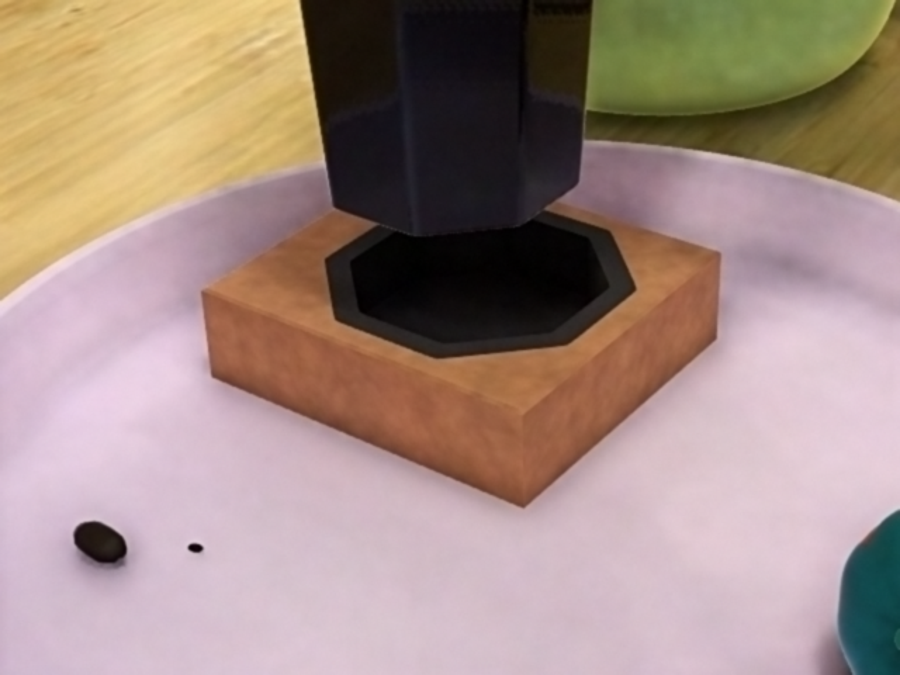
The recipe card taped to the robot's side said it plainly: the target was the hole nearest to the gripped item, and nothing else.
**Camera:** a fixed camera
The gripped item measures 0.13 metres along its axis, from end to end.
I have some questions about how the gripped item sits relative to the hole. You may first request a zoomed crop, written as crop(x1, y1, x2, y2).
crop(180, 0, 710, 530)
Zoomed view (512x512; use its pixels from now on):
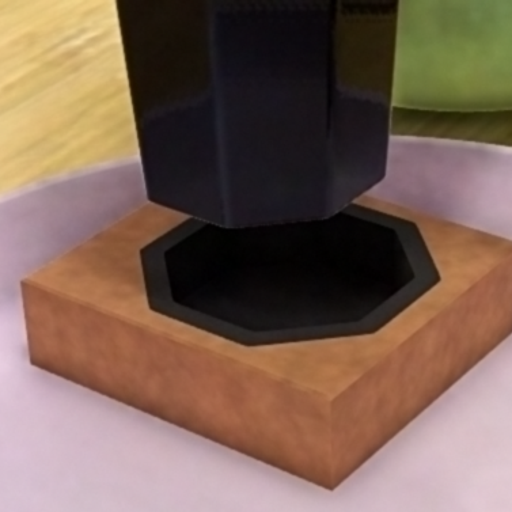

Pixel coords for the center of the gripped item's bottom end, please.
(261, 169)

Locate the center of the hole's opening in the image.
(287, 264)

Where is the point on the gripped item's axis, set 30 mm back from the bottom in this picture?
(255, 39)

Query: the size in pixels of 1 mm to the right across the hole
4.4

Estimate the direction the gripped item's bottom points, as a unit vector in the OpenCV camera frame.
[0.04, 0.84, 0.54]

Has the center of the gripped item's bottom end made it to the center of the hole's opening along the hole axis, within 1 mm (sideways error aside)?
No

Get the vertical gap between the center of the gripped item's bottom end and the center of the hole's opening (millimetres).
26.4 mm

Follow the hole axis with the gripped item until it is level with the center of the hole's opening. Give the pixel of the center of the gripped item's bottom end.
(265, 275)

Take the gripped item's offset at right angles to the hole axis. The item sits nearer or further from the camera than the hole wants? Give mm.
Nearer, 4.5 mm.

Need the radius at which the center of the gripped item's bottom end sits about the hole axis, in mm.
6.8 mm
